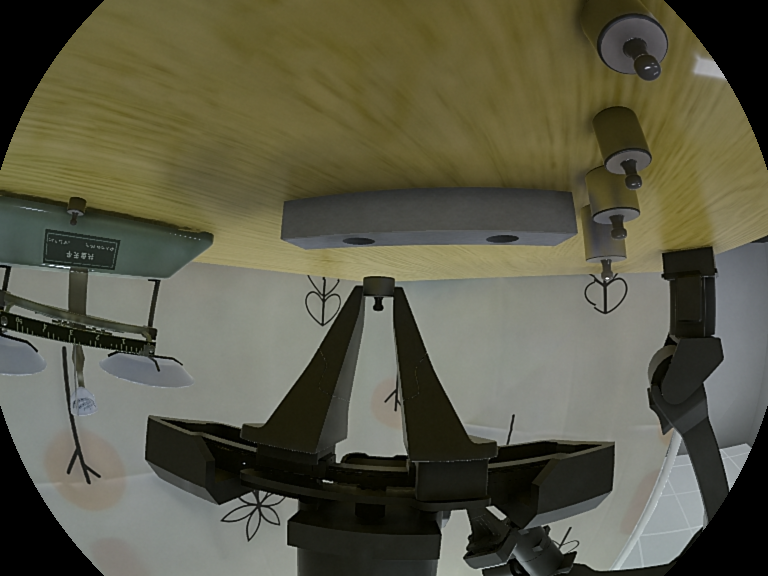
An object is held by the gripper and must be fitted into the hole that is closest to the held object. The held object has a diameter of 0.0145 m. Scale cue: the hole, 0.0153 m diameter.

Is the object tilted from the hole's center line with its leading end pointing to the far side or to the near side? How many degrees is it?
Far side, 2 degrees
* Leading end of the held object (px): (379,277)
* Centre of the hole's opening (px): (358,241)
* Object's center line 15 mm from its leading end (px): (378,311)
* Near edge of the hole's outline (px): (358,237)
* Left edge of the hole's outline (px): (342,241)
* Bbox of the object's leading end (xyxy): [363, 275, 395, 279]
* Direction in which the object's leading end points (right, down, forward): [0.03, -1.00, 0.09]
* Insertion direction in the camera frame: [0.01, -1.00, 0.06]
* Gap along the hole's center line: 17.2 mm
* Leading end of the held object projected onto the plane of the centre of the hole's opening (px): (379,240)
